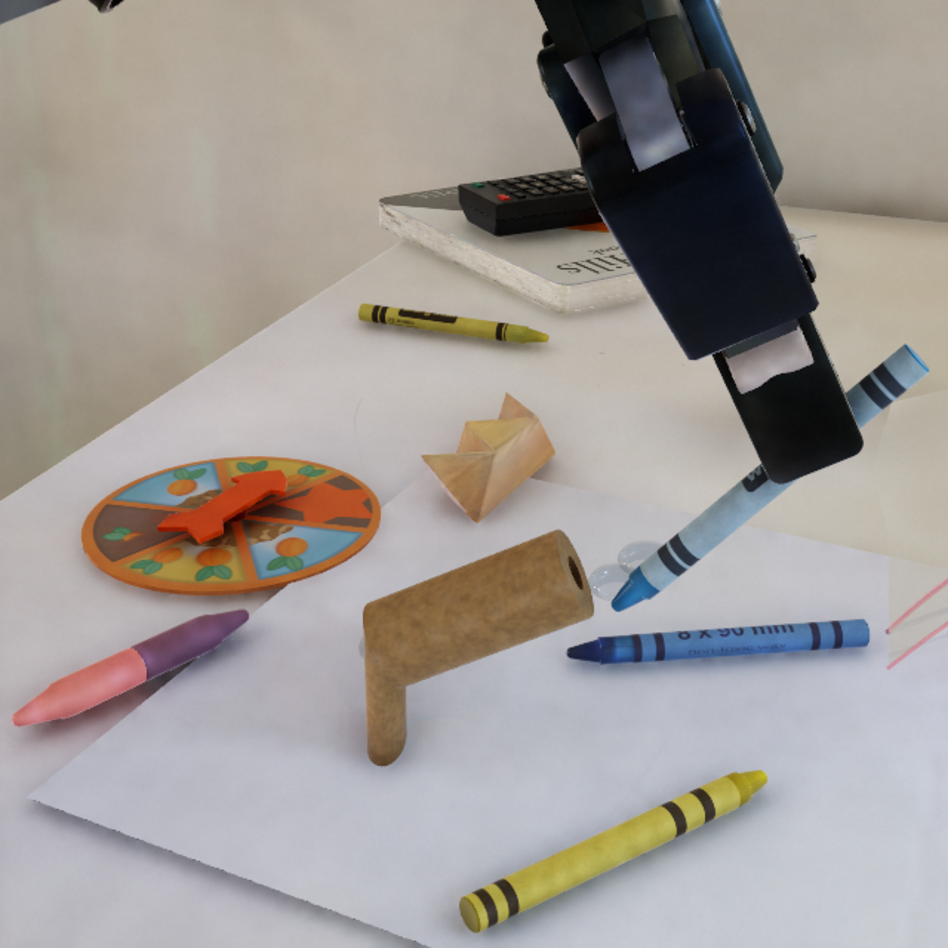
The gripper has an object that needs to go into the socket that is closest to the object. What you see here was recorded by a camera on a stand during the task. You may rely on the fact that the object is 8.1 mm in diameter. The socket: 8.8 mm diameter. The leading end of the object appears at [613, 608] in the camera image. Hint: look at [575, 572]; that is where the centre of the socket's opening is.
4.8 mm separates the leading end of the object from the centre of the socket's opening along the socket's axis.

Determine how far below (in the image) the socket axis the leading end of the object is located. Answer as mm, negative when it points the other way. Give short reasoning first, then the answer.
Leading end at [613, 608], socket at [575, 572]
Gap along the axis ≈ 4.8 mm
Pushed straight in, it lands at [594, 615]
Its miss has a component of 46.7 px down in the image
Scale that way ≈ 4.22 px/mm
Offset = 46.7 / 4.22 = 11.1 mm
Final answer: 11.1

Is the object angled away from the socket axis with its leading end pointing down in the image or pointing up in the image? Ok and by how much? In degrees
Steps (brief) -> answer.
Leading end at [613, 608]
50 mm back along its center line: [773, 476]
If it were straight, that would be at [813, 534]
The difference has a component of 68.0 px up in the image
At about 4.41 px/mm, that's 68.0 / 4.41 = 15.4 mm
Its tail end leans asin(15.4 / 50) = 18° that way, so its leading end points down in the image
Final answer: 18° down

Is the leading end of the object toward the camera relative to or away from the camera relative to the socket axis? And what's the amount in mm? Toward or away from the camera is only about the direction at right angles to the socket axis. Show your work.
Leading end at [613, 608], socket at [575, 572]
Gap along the axis ≈ 4.8 mm
Pushed straight in, it lands at [594, 615]
Its miss has a component of 2.9 px away from the camera
Scale that way ≈ 0.85 px/mm
Offset = 2.9 / 0.85 = 3.4 mm
Final answer: 3.4 mm away

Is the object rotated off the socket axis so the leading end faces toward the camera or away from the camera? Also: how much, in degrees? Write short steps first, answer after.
If it were straight, the object would be seen about 79° from end-on
It's seen about 69° from end-on
Its tail end leans 79 - 69 = 10° toward the camera, so its leading end points away from the camera
Final answer: 10° away

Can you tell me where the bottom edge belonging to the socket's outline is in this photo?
[582, 590]
